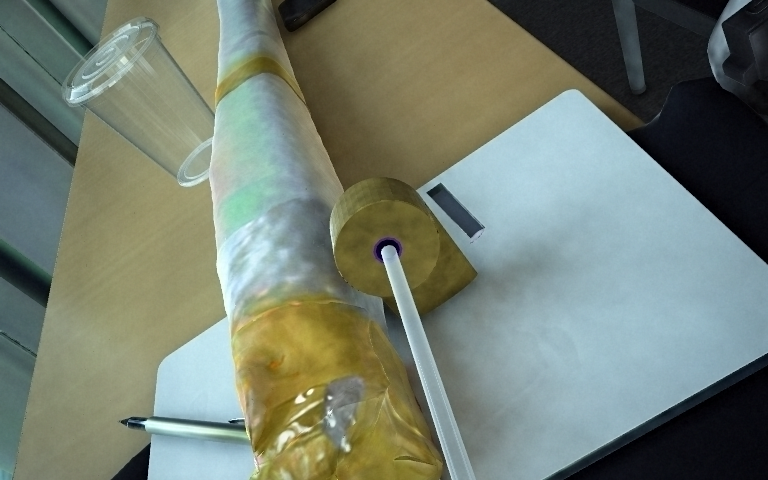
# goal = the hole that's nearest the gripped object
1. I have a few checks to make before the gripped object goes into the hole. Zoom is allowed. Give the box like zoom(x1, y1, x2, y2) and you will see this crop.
zoom(360, 200, 470, 310)
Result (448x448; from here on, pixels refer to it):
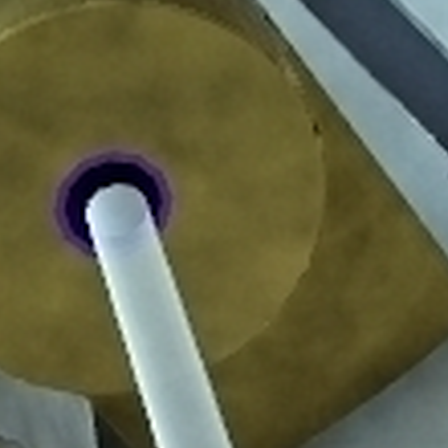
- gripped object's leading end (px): [116, 211]
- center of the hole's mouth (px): [113, 205]
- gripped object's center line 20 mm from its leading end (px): [156, 329]
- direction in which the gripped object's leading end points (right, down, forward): [-0.17, -0.51, 0.84]
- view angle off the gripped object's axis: 34°
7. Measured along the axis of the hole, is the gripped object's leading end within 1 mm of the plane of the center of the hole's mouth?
no
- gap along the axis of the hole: 8 mm
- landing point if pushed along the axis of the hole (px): [104, 173]
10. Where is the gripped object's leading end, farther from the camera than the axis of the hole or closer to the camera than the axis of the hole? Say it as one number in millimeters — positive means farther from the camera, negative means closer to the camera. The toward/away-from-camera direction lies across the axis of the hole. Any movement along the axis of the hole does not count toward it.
-4
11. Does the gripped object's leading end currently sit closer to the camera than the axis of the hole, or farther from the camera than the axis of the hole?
closer
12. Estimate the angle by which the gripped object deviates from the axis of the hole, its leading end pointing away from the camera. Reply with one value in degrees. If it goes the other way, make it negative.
-7
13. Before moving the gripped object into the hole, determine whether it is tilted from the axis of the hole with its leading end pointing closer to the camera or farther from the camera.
closer
